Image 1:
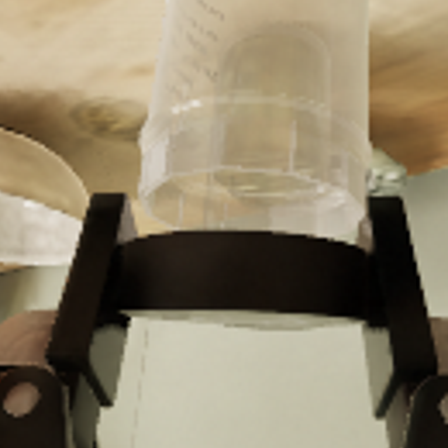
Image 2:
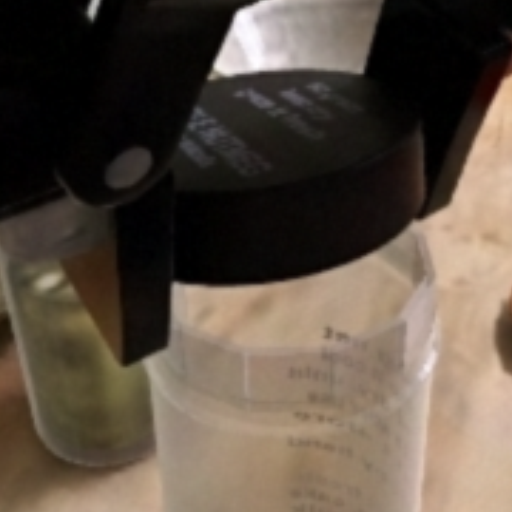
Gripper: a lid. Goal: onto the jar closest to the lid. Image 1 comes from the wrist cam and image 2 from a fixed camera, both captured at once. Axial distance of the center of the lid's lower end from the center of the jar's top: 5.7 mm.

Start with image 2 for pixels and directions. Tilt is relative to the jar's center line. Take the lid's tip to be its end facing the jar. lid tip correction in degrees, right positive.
-4.4

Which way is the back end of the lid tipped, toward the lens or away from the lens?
Away from the lens

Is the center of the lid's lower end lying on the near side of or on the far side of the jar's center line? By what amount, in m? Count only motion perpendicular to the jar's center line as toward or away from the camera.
Far side, 0.0074 m

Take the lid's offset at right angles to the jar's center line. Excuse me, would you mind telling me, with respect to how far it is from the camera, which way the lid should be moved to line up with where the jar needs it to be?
Nearer the camera
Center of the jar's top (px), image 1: (249, 214)
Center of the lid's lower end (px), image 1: (245, 254)
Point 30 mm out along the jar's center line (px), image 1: (240, 371)
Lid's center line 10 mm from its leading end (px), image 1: (243, 302)
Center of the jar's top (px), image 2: (289, 255)
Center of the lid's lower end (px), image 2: (262, 198)
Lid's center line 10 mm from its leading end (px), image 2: (254, 140)
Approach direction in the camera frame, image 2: [0.02, 0.90, 0.44]
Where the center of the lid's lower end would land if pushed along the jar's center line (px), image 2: (264, 229)
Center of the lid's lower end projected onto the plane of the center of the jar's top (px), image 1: (246, 228)
